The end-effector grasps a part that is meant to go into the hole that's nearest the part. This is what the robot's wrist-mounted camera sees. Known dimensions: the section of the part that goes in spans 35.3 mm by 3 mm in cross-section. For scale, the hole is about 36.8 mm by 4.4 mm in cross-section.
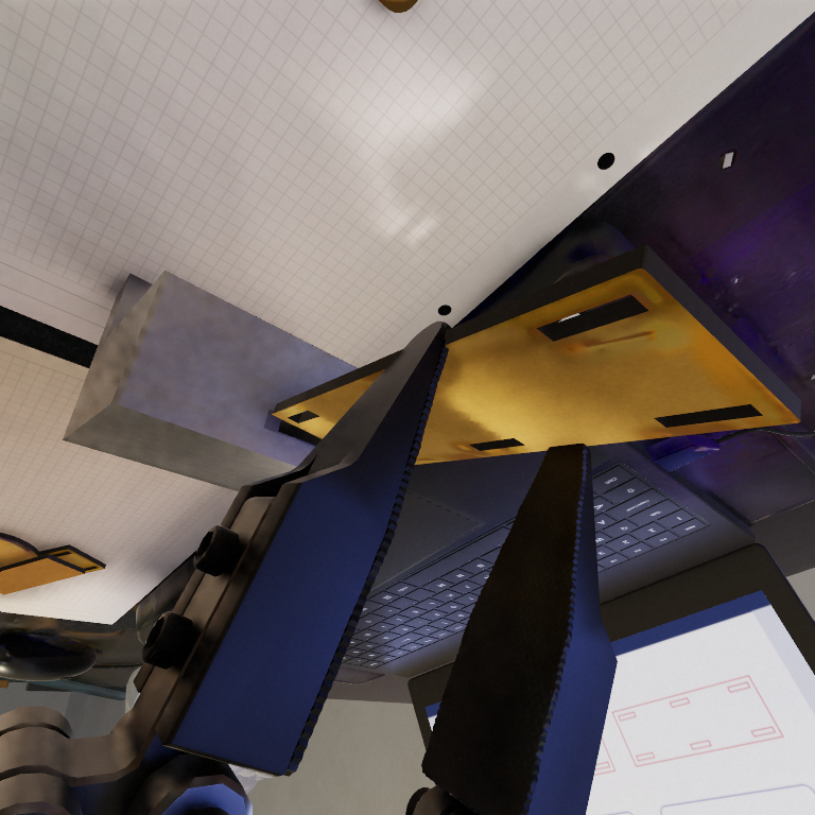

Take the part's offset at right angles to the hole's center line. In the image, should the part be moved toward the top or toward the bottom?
Bottom
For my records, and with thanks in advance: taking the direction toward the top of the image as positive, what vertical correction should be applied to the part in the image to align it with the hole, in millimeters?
-2.4 mm
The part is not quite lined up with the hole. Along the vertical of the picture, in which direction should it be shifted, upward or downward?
Downward
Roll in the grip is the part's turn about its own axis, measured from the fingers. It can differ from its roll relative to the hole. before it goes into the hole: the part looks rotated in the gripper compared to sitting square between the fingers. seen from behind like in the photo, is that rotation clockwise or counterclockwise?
counterclockwise
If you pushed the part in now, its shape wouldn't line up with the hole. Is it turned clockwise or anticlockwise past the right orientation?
It's turned clockwise past it.
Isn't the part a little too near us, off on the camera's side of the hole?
Yes
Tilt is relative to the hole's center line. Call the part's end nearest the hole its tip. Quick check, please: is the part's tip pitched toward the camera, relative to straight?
No
